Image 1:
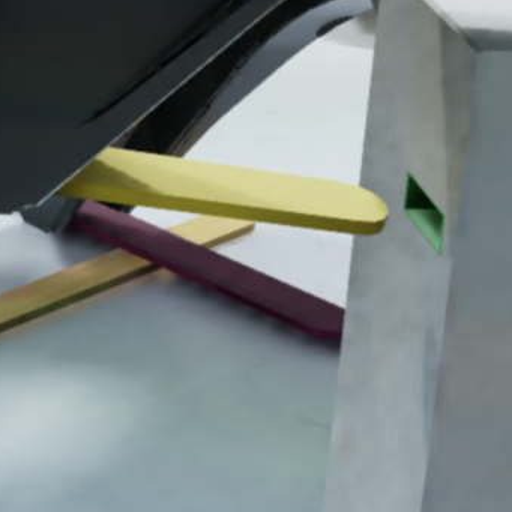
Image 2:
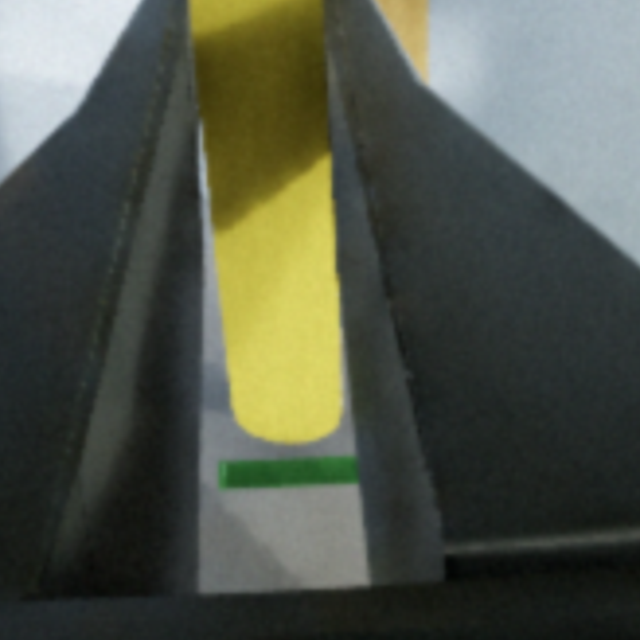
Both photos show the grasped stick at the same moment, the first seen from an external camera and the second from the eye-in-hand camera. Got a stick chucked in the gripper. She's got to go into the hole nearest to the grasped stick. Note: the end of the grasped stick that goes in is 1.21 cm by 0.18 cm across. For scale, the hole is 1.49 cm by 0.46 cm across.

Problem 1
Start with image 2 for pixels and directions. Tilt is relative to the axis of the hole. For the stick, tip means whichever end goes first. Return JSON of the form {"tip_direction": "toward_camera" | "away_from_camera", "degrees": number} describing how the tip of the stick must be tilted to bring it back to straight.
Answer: {"tip_direction": "toward_camera", "degrees": 8}

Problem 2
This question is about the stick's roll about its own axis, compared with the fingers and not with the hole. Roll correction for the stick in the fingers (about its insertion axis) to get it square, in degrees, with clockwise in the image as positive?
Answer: -3°

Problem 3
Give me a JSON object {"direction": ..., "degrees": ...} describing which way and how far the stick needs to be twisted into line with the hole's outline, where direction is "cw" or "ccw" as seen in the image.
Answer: {"direction": "ccw", "degrees": 4}

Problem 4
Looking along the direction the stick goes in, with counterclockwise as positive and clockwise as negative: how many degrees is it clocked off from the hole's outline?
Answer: -4°

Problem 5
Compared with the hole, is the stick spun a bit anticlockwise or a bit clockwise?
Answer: clockwise
